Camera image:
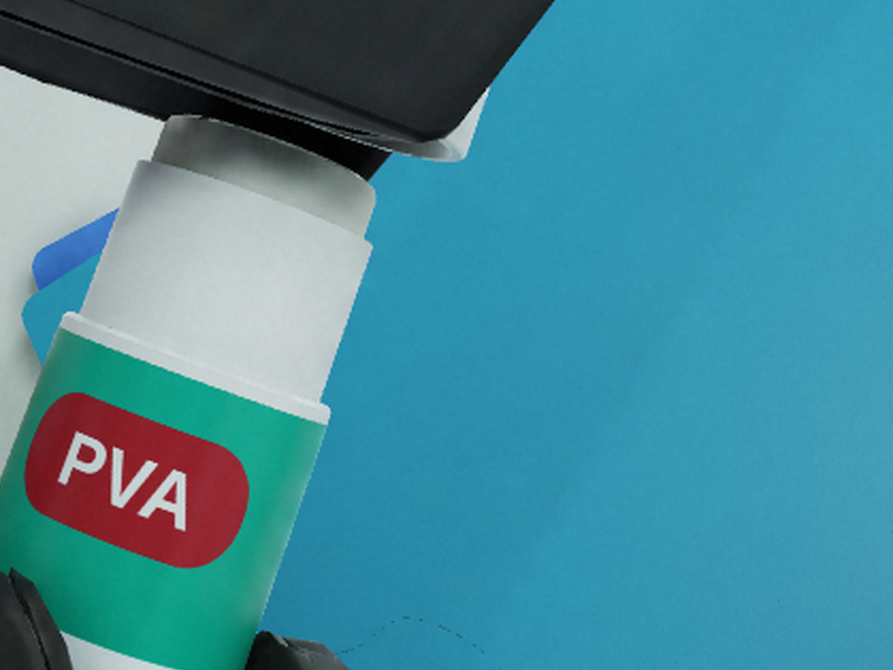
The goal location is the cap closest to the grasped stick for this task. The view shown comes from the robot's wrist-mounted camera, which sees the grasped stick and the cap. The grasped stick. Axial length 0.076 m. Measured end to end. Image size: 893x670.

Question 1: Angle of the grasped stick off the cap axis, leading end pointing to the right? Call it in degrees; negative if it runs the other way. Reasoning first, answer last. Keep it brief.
Leading end at [273, 150]
30 mm back along its center line: [120, 574]
If it were straight, that would be at [117, 573]
The difference has a component of 3.1 px to the right
At about 15.08 px/mm, that's 3.1 / 15.08 = 0.2 mm
Its back end leans asin(0.2 / 30) = 0° that way
So: 0
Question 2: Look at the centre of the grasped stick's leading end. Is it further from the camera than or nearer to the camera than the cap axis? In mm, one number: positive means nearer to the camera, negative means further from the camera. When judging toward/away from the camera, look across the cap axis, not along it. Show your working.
Leading end at [273, 150], cap at [330, 111]
Gap along the axis ≈ 3.9 mm
Pushed straight in, it lands at [292, 99]
Its miss has a component of 1.2 px further from the camera
Scale that way ≈ 2.14 px/mm
Offset = 1.2 / 2.14 = 0.6 mm
So: -0.6
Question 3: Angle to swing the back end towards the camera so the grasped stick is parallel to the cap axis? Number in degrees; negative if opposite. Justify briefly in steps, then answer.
If it were straight, the grasped stick would be seen about 83° from end-on
It's seen about 83° from end-on
Its back end leans 83 - 83 = 0°
So: 0
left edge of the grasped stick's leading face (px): [168, 112]
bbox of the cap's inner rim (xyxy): [211, 63, 451, 157]
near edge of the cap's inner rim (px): [339, 93]
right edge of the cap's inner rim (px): [450, 156]
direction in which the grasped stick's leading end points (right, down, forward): [0.34, -0.92, 0.19]
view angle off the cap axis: 81°
